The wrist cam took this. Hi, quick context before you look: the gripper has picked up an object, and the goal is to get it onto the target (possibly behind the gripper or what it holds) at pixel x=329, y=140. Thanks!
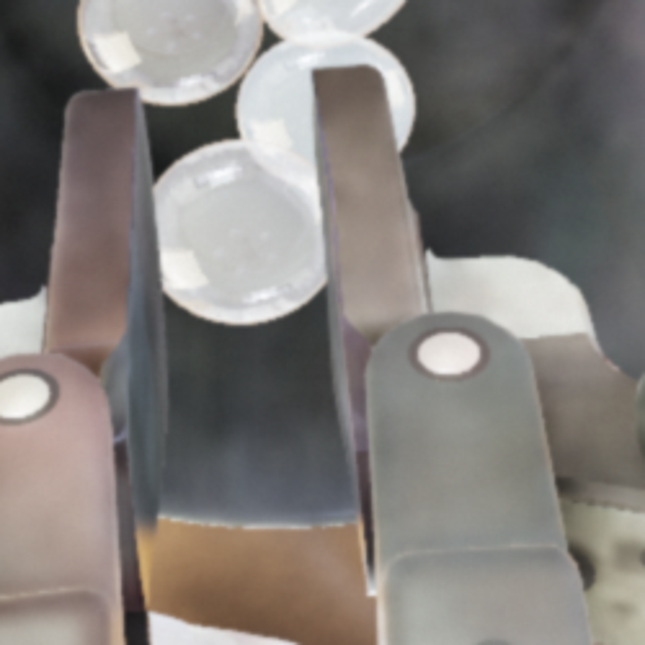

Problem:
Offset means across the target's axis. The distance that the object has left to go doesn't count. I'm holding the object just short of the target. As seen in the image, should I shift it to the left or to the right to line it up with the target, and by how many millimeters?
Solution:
To the right, 9.5 mm

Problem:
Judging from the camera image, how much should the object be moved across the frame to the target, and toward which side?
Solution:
9.5 mm toward the right

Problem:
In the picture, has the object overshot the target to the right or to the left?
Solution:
It has overshot to the left.

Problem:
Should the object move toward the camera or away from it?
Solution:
away

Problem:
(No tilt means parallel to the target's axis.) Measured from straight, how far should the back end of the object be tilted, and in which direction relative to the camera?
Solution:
7°, away from the camera

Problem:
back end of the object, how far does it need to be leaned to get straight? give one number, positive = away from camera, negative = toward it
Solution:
+7°

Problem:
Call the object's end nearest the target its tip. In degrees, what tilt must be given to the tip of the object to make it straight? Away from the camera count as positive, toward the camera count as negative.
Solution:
-7°
